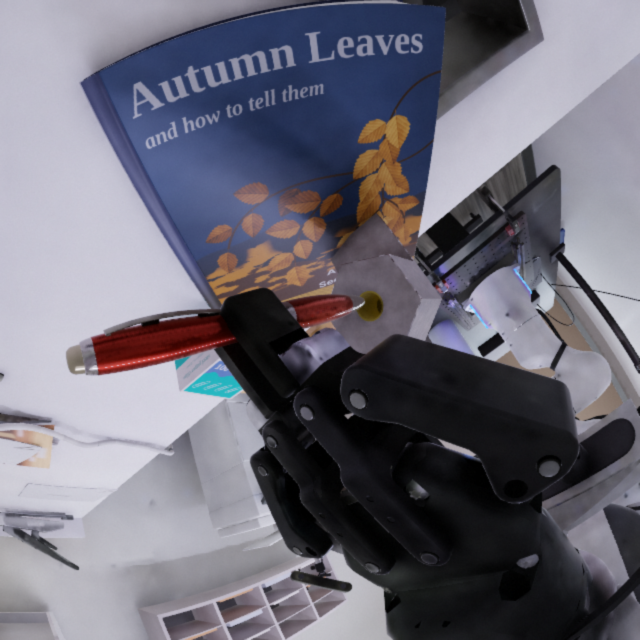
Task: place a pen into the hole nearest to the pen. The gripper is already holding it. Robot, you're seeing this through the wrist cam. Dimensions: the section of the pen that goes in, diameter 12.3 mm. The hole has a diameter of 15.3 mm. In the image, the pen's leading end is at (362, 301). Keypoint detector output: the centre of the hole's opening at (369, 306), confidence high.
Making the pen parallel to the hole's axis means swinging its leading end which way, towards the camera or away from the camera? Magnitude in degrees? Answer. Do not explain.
Away, 6 degrees
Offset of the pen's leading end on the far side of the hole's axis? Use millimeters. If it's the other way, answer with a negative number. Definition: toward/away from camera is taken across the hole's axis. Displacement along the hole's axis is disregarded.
-2.3
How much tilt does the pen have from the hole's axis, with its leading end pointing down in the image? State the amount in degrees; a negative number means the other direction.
-5
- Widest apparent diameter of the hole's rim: 27 px
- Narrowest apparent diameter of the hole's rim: 24 px
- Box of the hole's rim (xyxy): [357, 292, 381, 319]
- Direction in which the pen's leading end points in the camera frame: [0.67, -0.15, 0.73]
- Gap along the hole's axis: 12.4 mm
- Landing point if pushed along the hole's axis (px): (373, 301)
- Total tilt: 8 degrees
